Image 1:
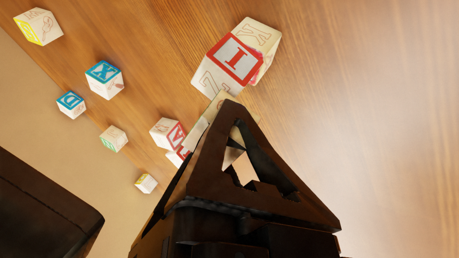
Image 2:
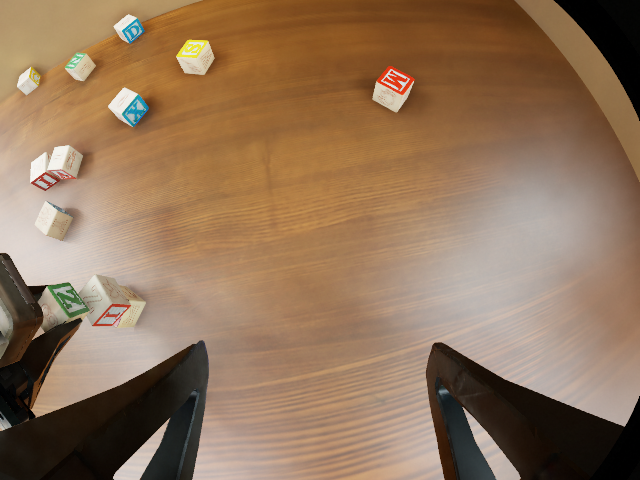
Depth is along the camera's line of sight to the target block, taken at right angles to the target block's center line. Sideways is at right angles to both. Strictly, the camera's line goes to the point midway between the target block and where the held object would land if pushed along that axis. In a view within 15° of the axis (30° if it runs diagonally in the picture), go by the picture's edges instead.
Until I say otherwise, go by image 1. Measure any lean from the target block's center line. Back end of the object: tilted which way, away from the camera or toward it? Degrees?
Toward the camera, 14°

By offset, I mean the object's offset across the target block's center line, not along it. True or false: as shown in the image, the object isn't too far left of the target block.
True

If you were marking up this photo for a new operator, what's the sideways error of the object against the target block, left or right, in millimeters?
Right, 19.9 mm

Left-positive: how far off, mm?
-19.9 mm

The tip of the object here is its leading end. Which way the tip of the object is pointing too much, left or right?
It points too much to the left.

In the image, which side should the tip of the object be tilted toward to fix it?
Right

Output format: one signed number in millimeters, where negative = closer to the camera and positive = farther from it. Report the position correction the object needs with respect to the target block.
-7.5

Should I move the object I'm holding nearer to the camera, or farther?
I should move it nearer.
